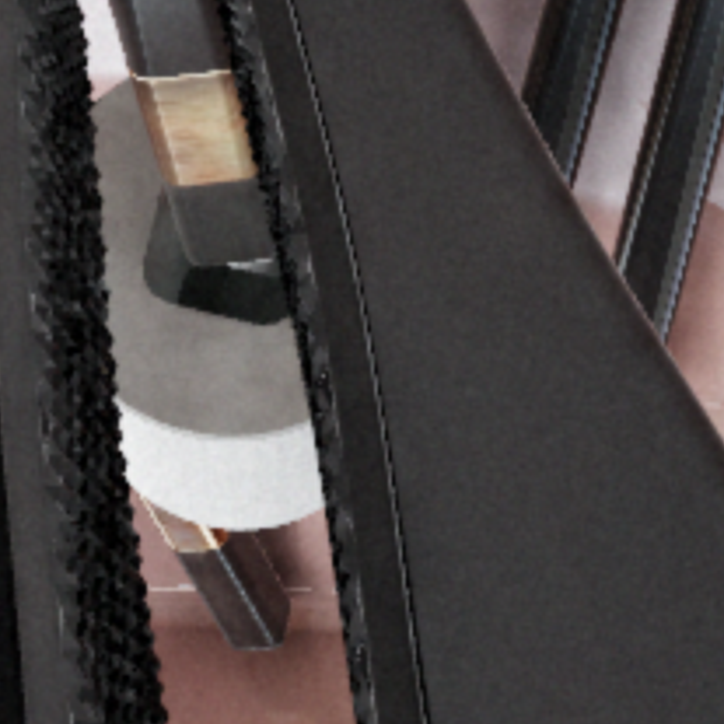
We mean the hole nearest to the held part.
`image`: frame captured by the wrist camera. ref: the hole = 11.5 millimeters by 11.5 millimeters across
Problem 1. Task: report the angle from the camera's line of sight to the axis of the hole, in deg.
13 degrees
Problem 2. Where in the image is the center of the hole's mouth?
(230, 236)
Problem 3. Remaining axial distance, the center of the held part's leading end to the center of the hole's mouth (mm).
Unclear from nearly end-on: about 0 to 14 mm. A side view would help.
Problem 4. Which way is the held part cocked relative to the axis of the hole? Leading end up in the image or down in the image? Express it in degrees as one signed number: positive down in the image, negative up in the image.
4
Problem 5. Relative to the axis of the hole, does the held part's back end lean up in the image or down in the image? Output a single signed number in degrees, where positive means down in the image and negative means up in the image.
-4
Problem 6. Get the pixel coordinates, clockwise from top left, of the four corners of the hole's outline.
(172, 143), (323, 178), (290, 332), (135, 295)
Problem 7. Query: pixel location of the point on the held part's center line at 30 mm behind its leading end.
(191, 65)
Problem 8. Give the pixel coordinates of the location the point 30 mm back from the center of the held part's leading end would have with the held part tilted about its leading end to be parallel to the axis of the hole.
(221, 100)
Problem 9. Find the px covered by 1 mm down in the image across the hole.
13.7
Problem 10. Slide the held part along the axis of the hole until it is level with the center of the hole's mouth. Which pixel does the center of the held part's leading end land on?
(231, 229)
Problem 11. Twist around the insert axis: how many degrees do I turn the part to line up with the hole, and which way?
19°, clockwise
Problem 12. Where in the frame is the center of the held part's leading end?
(230, 218)
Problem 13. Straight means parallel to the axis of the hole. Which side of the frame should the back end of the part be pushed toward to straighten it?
Right
